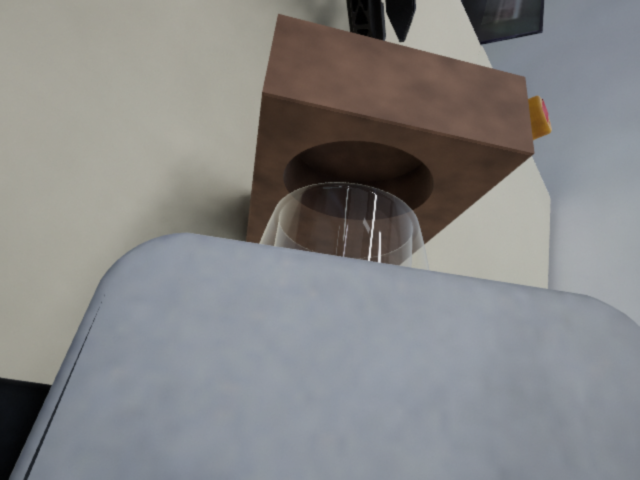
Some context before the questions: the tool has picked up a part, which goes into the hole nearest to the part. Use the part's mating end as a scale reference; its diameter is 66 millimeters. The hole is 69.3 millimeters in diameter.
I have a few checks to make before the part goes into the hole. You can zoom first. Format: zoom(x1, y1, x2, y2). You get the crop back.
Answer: zoom(170, 0, 510, 340)
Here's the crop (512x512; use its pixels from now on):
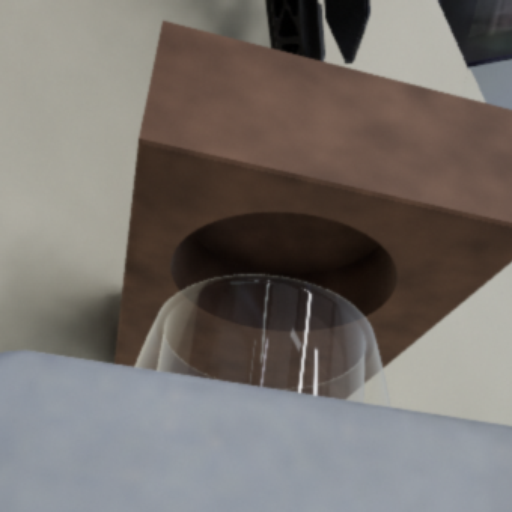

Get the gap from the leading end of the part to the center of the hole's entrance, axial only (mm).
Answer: 28.9 mm

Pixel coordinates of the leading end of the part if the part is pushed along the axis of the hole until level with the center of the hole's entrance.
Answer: (271, 249)

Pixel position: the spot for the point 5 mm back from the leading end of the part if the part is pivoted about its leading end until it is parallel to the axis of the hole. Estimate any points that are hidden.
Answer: (262, 357)

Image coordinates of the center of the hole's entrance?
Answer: (281, 281)

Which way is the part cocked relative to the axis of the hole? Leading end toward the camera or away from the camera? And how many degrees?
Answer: away, 6°

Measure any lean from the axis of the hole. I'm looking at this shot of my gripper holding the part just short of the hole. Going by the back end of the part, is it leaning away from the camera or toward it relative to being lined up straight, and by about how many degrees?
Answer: Toward the camera, 6°

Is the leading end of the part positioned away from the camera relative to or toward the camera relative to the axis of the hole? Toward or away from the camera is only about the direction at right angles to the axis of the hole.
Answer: toward

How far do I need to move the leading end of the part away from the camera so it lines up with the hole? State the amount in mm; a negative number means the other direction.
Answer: +17.4

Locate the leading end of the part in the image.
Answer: (263, 340)
